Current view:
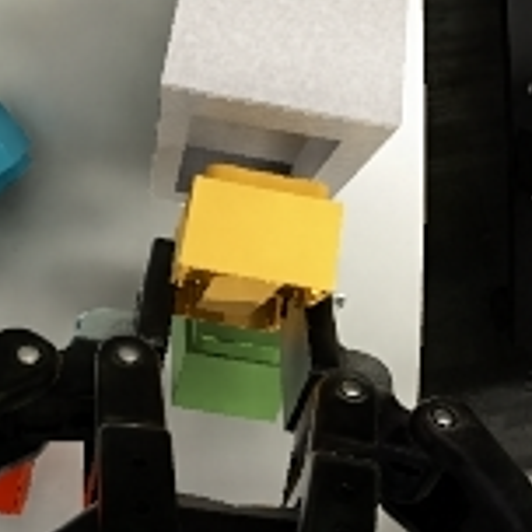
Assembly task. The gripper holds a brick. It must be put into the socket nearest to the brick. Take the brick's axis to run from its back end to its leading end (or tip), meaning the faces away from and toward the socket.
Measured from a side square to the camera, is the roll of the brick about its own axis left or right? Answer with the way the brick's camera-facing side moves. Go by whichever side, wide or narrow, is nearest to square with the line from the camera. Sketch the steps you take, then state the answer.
Across its leading end, its midline runs from [194, 200] to [300, 220]
Square to the camera, that would run from [194, 202] to [301, 218]
So it's rolled about 7° right
=> right

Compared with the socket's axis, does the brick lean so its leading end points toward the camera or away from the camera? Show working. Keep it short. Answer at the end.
If it were straight, the brick would be seen about 76° from end-on
It's seen about 72° from end-on
Its back end leans 76 - 72 = 4° toward the camera, so its leading end points away from the camera
=> away

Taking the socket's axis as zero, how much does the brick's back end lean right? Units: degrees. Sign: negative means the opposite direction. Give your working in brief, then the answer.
Leading end at [247, 210]
20 mm back along its center line: [235, 289]
If it were straight, that would be at [235, 289]
The difference has a component of 0.5 px left
At about 4.24 px/mm, that's 0.5 / 4.24 = 0.1 mm
Its back end leans asin(0.1 / 20) = 0° that way
=> 0

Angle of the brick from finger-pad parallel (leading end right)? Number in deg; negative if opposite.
0
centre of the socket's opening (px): [246, 170]
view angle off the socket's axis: 73°
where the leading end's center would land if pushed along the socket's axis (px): [253, 174]
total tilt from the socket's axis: 3°
